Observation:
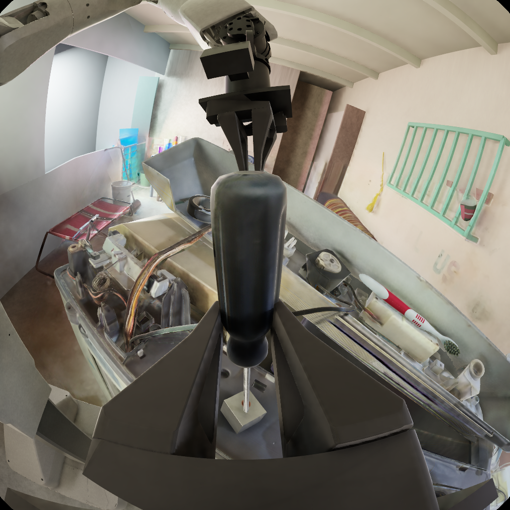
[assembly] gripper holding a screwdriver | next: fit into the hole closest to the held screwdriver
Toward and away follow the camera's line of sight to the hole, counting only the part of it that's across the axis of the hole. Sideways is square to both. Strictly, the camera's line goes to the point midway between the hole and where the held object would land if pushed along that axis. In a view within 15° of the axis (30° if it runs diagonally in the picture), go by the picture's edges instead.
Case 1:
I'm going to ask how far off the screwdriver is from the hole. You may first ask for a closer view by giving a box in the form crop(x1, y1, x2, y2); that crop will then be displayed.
crop(200, 370, 300, 470)
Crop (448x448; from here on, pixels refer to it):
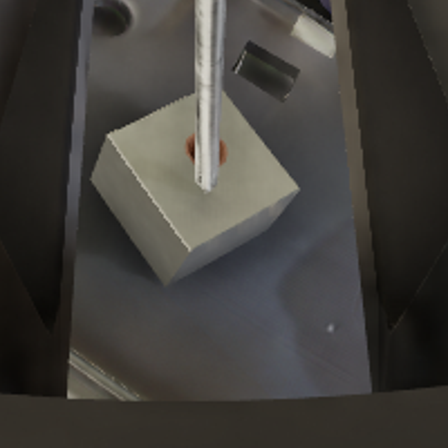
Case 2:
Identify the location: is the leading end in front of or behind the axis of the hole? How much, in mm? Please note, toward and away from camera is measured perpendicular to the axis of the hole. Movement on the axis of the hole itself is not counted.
In front, 8 mm
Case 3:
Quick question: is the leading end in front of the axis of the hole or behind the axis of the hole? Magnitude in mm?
In front, 8 mm
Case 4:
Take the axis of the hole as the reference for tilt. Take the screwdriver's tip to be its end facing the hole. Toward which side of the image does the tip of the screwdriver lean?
Right
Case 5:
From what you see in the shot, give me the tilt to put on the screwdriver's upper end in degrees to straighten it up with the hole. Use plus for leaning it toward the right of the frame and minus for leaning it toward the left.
11.5°
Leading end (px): (206, 190)
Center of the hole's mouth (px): (206, 149)
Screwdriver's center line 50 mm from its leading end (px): (204, 68)
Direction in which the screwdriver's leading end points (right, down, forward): [-0.02, 0.86, 0.50]
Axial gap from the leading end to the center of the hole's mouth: 1 mm
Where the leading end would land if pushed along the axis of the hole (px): (205, 192)
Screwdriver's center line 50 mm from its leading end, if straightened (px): (276, 76)
